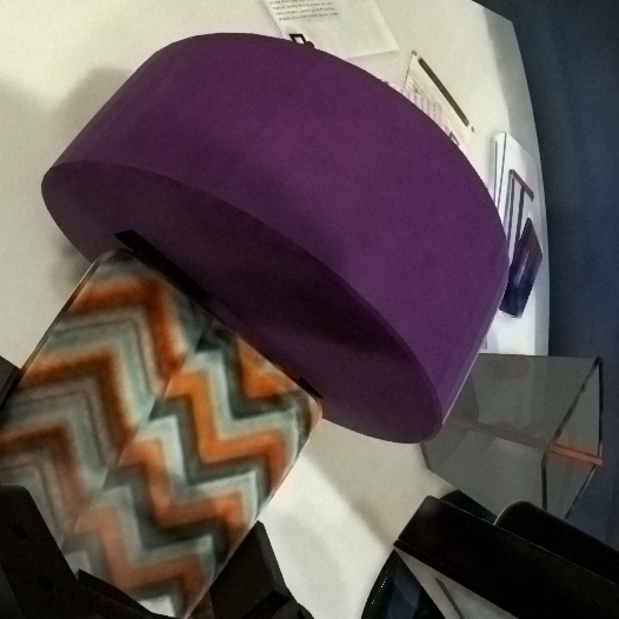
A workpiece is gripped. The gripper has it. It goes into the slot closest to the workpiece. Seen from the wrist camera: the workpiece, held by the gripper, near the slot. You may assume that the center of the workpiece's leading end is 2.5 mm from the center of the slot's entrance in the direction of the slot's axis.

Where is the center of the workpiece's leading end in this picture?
(225, 327)
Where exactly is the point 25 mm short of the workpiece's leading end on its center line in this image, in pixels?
(176, 399)
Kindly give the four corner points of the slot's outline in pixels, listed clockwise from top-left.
(112, 234), (132, 229), (325, 399), (296, 389)
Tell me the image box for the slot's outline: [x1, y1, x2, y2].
[112, 229, 325, 399]
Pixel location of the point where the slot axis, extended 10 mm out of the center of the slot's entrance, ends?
(211, 350)
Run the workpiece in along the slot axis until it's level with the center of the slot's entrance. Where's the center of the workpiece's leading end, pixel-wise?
(230, 320)
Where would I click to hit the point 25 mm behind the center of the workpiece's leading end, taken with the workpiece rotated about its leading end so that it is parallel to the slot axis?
(177, 400)
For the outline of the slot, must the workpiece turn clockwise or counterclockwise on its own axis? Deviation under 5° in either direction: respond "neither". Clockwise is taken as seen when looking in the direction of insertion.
clockwise
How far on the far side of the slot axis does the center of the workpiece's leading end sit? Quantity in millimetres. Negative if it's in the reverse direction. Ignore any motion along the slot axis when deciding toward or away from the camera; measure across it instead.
-2
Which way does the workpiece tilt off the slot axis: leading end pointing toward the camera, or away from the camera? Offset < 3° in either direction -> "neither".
neither
